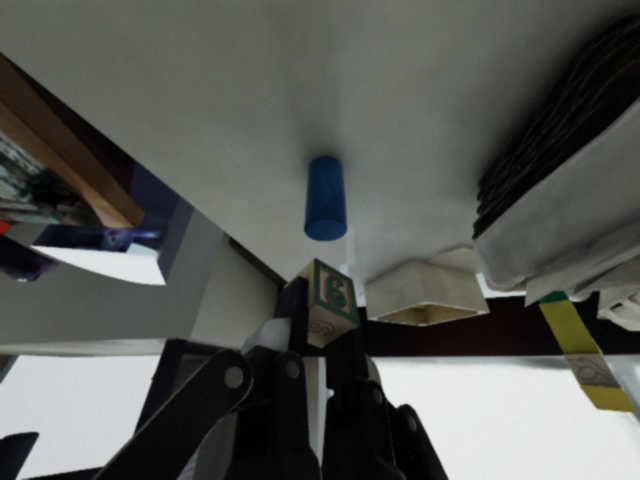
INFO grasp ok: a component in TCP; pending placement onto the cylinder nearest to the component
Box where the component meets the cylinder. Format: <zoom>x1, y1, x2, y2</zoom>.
<zoom>230, 180, 390, 340</zoom>
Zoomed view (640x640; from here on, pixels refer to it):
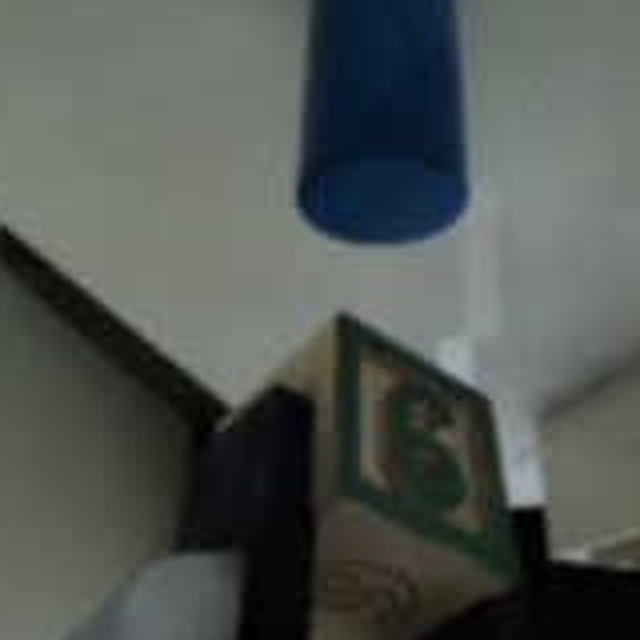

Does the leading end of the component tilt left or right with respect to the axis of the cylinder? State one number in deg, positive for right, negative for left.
-1

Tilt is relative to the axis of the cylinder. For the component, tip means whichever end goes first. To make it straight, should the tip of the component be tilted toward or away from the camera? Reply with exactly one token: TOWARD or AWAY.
TOWARD

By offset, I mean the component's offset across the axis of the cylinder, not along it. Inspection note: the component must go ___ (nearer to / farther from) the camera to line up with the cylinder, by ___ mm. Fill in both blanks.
Nearer to, 5.3 mm

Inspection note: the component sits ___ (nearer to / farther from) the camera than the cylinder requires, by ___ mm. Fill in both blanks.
Farther from, 5.3 mm

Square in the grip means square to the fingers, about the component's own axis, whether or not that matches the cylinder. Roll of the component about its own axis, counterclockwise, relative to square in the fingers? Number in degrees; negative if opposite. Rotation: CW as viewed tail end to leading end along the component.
-1
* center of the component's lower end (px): (352, 409)
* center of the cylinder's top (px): (382, 206)
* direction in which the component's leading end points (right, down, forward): [-0.01, -0.61, 0.79]
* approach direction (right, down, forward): [0.01, -0.85, 0.53]

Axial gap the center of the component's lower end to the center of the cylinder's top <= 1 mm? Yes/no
no
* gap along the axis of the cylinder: 34.0 mm
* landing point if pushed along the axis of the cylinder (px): (355, 223)
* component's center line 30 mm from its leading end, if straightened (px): (349, 622)
